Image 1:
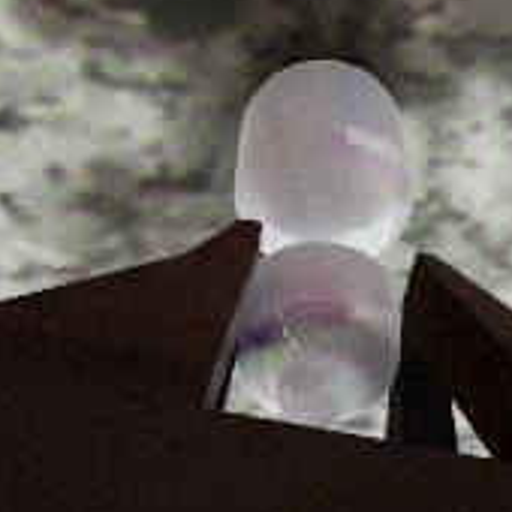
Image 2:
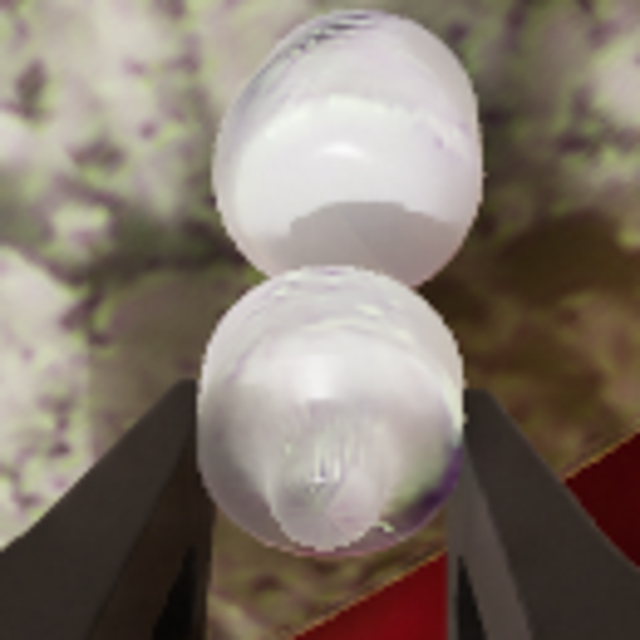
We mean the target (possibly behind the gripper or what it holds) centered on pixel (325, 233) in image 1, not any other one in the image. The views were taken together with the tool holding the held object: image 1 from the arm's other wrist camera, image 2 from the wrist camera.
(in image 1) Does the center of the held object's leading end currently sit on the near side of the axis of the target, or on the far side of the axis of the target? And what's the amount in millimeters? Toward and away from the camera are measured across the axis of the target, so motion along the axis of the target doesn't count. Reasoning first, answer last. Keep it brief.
Image 1: leading end at (321, 300), target at (325, 233)
Image 2: leading end at (333, 376), target at (337, 208)
Let g be the gap along the axis, d the offset away from image 1's camera, and s the offset to the right in image 1
s ≈ -0.7 mm
In image 1 it looks 9.2 mm out along the axis: 0.66 g + 0.76 d = 9.2
In image 2 it looks 14.6 mm out along the axis: 0.39 g - 0.82 d + 0.41 s = 14.6
Solving: g = 22.5 mm, d = -7.4 mm
=> 7.4 mm to the near side

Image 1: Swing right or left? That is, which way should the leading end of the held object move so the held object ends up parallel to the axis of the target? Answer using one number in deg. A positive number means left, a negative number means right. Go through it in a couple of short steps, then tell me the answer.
Leading end at (321, 300)
20 mm back along its center line: (311, 408)
If it were straight, that would be at (324, 410)
The difference has a component of 12.3 px left
At about 7.91 px/mm, that's 12.3 / 7.91 = 1.6 mm
Its tail end leans asin(1.6 / 20) = 5° that way, so its leading end points right
=> +5

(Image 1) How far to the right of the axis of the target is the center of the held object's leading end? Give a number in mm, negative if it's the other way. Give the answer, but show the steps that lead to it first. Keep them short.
Leading end at (321, 300), target at (325, 233)
Gap along the axis ≈ 22.5 mm
Pushed straight on, it lands at (319, 198)
Its miss has a component of 4.7 px left
Scale that way ≈ 6.38 px/mm
Offset = 4.7 / 6.38 = 0.7 mm
=> -0.7

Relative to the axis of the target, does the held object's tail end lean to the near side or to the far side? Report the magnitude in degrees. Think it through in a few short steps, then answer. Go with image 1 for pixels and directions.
If it were straight, the held object would be seen about 44° from end-on
It's seen about 43° from end-on
Its tail end leans 44 - 43 = 1° to the near side, so its leading end points to the far side
=> 1 degree to the near side
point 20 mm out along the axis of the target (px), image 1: (327, 324)
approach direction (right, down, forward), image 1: [-0.05, -0.58, 0.81]
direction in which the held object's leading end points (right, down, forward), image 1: [0.02, -0.57, 0.82]
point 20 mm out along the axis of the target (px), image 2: (312, 292)
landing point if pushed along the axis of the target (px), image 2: (357, 271)

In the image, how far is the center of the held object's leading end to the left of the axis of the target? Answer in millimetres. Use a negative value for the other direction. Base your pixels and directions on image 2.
-3.7

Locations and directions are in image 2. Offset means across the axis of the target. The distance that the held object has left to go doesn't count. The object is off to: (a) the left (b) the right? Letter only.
b
